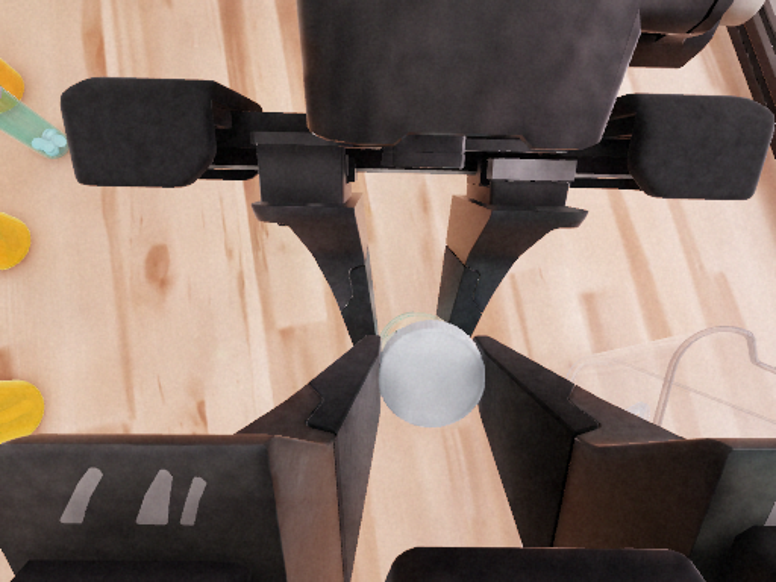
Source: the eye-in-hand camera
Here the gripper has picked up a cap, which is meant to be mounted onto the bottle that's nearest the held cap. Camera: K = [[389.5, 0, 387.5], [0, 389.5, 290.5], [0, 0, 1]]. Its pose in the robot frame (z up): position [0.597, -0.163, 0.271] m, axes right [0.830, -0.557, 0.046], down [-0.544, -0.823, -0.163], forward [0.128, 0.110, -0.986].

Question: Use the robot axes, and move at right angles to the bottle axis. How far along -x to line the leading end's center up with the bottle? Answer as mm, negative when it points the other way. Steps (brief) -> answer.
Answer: Move right ≈ -1.2 mm, along [0.83, -0.56, 0.00]
Move down in the image ≈ -4.0 mm, along [-0.56, -0.83, 0.00]
x: -1.2 × 0.83 + -4.0 × -0.56 = 1.2 mm
Answer: -1.2
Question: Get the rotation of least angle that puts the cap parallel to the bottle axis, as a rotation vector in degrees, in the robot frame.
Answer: [-16, 16, 0]
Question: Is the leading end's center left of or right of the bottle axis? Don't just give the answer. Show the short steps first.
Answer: Leading end at (429, 368), bottle at (420, 352)
Gap along the axis ≈ 8.7 mm
Pushed straight on, it lands at (424, 367)
Its miss has a component of 4.2 px right
Scale that way ≈ 3.56 px/mm
Offset = 4.2 / 3.56 = 1.2 mm
Answer: Right
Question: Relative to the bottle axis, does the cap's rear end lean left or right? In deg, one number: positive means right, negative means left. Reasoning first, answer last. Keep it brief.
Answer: Leading end at (429, 368)
10 mm back along its center line: (432, 386)
If it were straight, that would be at (436, 369)
The difference has a component of 2.9 px left
At about 4.29 px/mm, that's 2.9 / 4.29 = 0.7 mm
Its rear end leans asin(0.7 / 10) = 4° that way, so its leading end points right
Answer: -4
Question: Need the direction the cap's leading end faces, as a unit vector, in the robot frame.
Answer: [0.27, 0.27, -0.92]
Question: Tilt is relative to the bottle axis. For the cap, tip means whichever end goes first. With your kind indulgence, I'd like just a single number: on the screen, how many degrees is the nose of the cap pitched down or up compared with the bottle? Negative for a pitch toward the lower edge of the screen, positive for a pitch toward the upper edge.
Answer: +22°
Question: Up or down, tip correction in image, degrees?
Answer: Down 22°
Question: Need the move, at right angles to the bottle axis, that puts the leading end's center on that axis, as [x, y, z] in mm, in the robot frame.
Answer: [1.3, 4.0, 0.0]
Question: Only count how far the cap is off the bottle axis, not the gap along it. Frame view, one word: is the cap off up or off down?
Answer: down
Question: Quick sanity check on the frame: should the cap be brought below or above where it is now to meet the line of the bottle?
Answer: Above
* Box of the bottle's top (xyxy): [380, 312, 460, 394]
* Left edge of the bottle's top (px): (379, 352)
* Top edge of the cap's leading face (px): (430, 319)
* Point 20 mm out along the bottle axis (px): (431, 352)
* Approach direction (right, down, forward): [-0.05, 0.16, 0.99]
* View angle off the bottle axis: 7°
